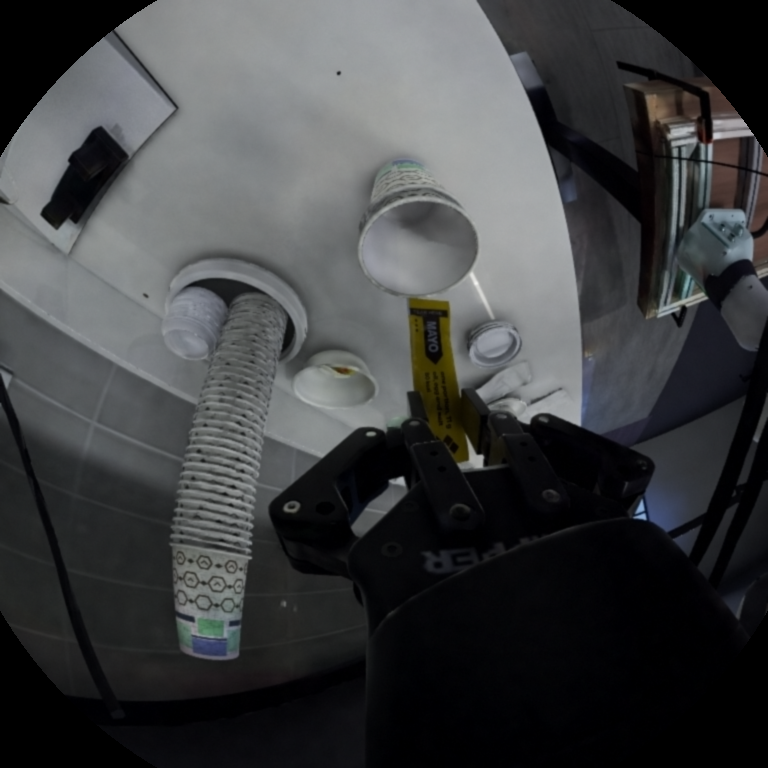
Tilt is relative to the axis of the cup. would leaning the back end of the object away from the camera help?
no

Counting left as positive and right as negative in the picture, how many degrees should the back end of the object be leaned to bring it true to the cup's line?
-2.6°

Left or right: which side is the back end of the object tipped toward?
Left

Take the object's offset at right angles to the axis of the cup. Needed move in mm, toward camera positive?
16.7 mm

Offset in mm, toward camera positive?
-16.7 mm

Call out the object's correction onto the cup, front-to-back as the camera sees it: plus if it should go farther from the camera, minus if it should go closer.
-16.7 mm
